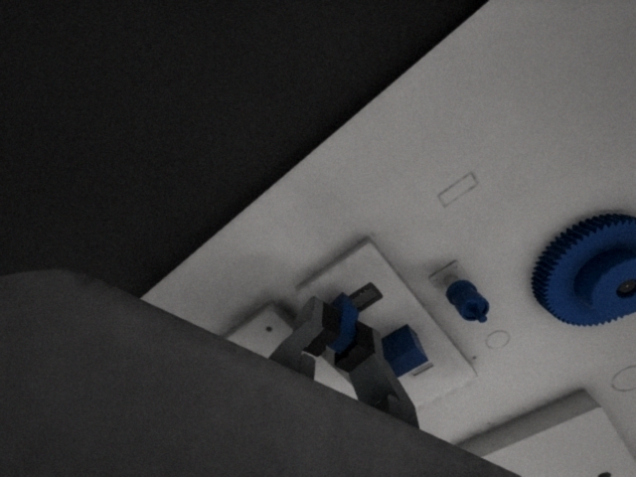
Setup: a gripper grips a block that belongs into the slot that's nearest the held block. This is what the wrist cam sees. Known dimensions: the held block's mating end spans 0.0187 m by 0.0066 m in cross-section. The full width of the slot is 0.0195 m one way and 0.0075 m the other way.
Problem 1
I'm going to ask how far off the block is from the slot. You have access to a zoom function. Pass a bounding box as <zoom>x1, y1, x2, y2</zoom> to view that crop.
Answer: <zoom>240, 230, 380, 370</zoom>
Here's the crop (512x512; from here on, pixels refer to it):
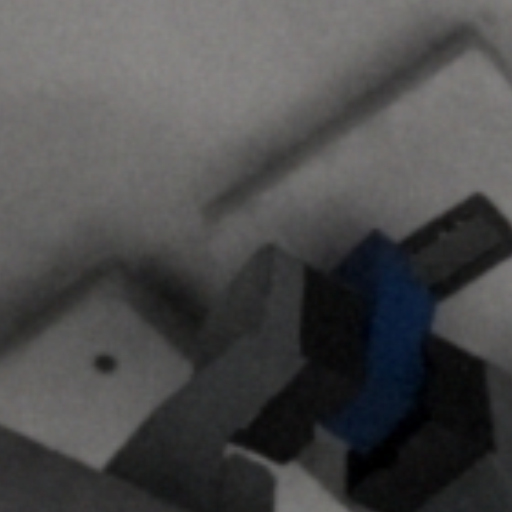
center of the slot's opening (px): (436, 262)
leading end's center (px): (348, 281)
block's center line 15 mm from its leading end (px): (356, 350)
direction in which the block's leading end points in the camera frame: [-0.01, -0.38, 0.92]
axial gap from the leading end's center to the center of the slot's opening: 3 mm
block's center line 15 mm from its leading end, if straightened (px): (354, 350)
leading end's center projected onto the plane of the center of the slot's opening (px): (347, 268)
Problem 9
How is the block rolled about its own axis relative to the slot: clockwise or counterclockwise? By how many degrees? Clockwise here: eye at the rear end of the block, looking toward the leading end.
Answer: 10.3 deg counterclockwise
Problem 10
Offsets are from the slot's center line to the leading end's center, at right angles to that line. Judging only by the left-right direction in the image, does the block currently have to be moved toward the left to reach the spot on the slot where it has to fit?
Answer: No
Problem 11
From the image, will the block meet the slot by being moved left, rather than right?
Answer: No
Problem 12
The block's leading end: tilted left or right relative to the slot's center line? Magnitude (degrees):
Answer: 1.0 deg left
